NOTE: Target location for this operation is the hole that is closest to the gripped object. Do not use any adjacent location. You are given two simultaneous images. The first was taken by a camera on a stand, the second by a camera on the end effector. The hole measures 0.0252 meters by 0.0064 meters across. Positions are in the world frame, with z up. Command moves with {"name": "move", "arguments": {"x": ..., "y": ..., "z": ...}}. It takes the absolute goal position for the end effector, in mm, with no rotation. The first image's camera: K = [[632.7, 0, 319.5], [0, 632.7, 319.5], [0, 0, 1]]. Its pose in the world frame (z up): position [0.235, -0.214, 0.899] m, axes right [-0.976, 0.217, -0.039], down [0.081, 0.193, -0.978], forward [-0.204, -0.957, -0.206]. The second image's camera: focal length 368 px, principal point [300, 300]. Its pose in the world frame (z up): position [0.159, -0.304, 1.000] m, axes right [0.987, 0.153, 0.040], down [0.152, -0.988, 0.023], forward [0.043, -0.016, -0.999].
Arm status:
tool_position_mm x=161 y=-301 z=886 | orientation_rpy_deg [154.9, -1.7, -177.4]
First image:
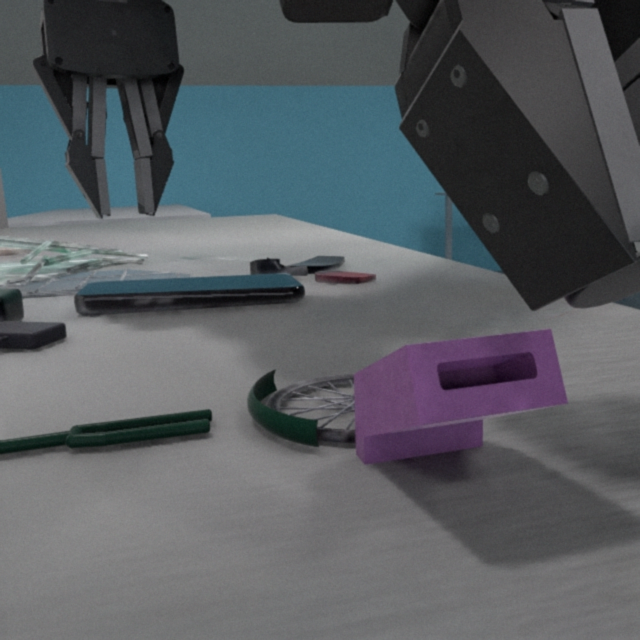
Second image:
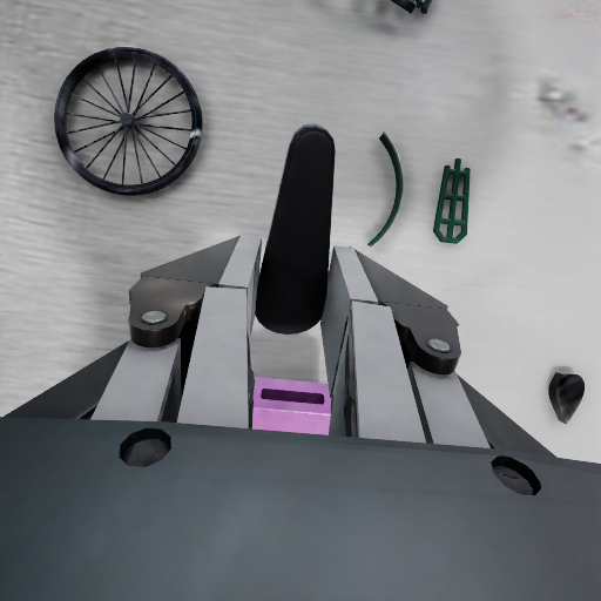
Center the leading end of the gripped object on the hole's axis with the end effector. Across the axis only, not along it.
{"name": "move", "arguments": {"x": 166, "y": -298, "z": 879}}
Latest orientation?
[154.9, -1.7, -177.4]
